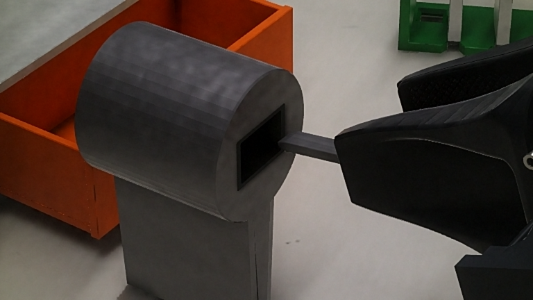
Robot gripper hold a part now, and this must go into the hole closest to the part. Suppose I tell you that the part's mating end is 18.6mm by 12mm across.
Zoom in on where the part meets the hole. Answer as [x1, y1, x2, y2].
[190, 50, 360, 220]
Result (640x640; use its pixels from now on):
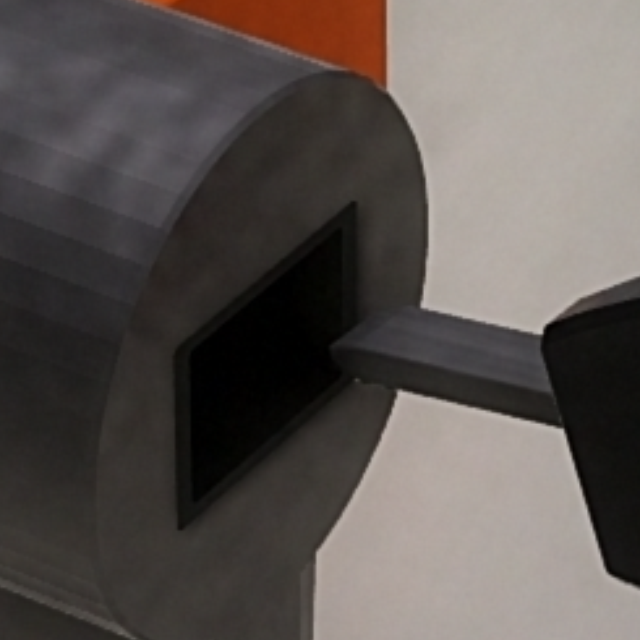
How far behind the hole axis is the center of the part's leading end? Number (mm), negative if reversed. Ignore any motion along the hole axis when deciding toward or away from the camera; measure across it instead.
8
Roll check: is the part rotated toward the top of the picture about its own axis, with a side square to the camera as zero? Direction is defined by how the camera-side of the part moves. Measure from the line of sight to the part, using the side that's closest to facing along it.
no
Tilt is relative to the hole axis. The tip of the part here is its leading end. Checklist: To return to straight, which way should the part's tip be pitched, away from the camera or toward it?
The tip should be pitched 5.5° toward the camera.
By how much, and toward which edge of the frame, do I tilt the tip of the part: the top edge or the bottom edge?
6.1° toward the top edge
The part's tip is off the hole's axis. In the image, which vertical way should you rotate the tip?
Up
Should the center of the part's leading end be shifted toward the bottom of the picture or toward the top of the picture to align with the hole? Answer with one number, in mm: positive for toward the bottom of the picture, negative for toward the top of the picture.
4
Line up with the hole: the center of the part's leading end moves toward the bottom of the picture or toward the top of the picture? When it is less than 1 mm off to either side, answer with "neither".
down
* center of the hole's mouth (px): (267, 364)
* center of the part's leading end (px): (351, 335)
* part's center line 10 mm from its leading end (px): (460, 360)
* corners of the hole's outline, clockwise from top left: (189, 352), (342, 224), (342, 375), (192, 506)
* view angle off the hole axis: 62.4°
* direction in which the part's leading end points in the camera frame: [-0.82, -0.19, 0.54]
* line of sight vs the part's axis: 57.8°
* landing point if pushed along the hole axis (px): (334, 329)
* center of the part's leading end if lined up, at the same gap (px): (284, 370)
